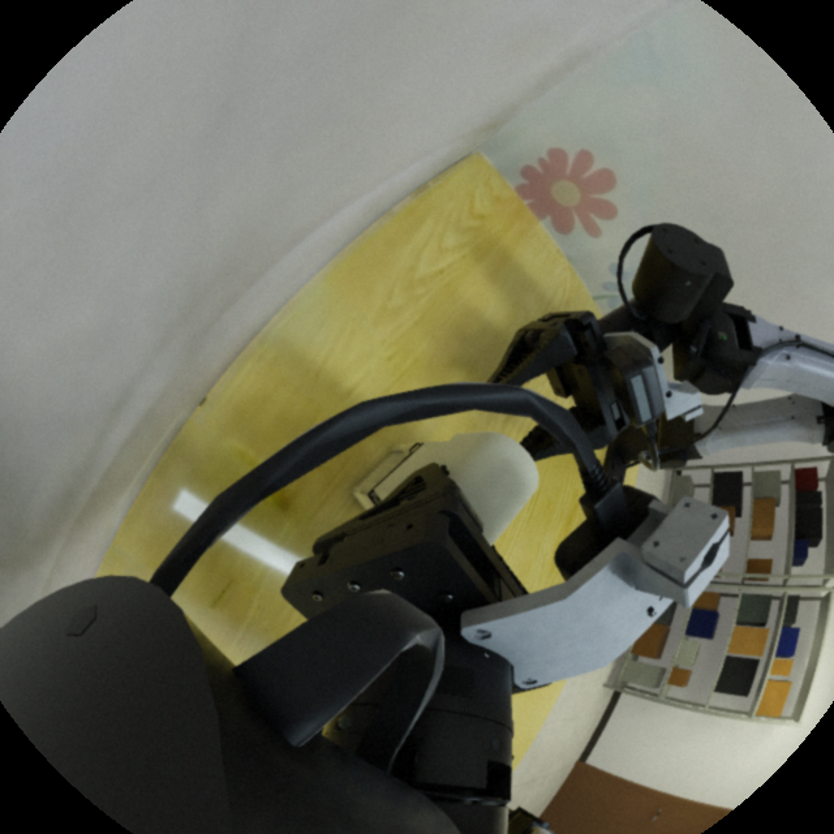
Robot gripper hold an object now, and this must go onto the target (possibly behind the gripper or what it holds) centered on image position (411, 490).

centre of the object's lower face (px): [418, 492]
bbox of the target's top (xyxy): [364, 440, 450, 540]
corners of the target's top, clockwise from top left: [364, 492], [419, 440], [450, 488], [402, 540]
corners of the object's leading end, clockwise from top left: [372, 488], [423, 441], [458, 494], [413, 541]
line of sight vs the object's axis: 33 degrees
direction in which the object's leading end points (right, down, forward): [-0.53, 0.08, 0.85]
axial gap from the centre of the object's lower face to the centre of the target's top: 15.8 mm
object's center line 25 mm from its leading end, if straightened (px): [441, 495]
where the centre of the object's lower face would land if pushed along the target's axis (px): [405, 490]

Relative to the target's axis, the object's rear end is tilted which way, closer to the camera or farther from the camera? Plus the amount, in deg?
2 degrees closer

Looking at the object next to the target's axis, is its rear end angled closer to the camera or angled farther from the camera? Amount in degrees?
2 degrees closer

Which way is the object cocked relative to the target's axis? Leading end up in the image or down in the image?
up

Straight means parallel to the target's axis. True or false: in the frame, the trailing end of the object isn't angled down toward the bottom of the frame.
False

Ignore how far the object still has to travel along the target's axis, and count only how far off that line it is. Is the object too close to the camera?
Yes.

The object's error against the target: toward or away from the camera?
Toward
